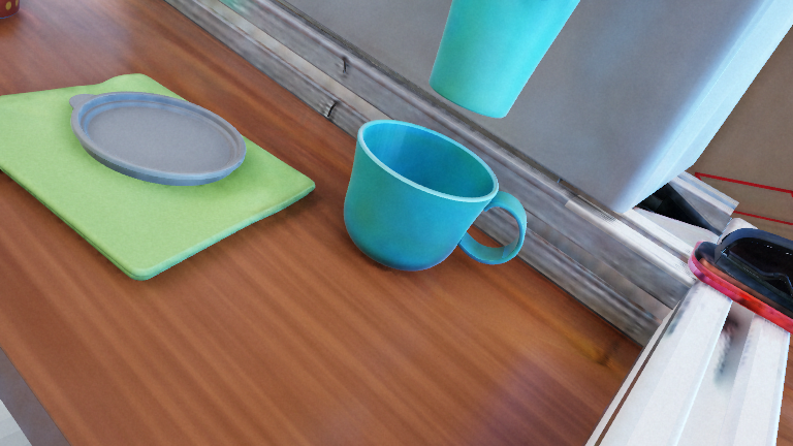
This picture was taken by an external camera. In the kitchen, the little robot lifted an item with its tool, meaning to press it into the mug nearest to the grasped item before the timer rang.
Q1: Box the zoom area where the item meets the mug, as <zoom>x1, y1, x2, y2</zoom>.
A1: <zoom>230, 10, 550, 330</zoom>
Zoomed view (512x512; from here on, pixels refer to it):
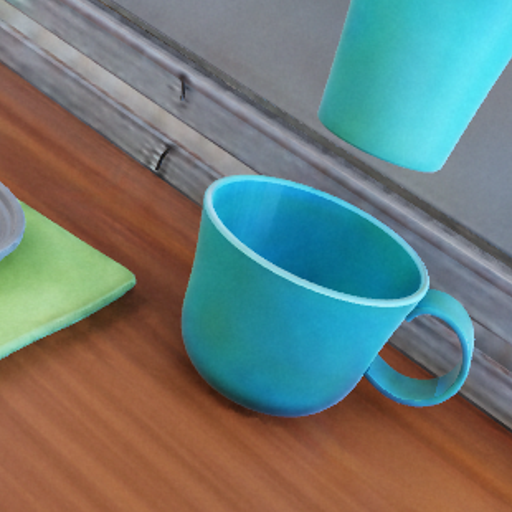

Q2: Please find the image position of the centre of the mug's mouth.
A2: x=319, y=233

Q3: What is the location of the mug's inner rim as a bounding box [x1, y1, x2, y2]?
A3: [213, 177, 422, 297]

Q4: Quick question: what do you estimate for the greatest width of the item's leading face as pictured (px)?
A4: 136 px

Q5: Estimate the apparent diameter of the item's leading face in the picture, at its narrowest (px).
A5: 30 px

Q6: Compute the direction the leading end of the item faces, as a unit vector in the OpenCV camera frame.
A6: [-0.36, 0.82, 0.44]

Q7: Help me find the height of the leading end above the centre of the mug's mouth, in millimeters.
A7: 27.8 mm

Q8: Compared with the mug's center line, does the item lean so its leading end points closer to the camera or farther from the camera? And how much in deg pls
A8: closer, 3°

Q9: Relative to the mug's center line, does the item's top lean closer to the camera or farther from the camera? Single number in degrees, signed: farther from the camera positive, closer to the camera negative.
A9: 3

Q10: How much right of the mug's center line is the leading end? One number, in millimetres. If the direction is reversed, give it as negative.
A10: 3.6

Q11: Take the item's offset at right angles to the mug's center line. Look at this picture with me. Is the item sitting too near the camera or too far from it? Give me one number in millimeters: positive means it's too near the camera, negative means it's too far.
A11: +6.3 mm
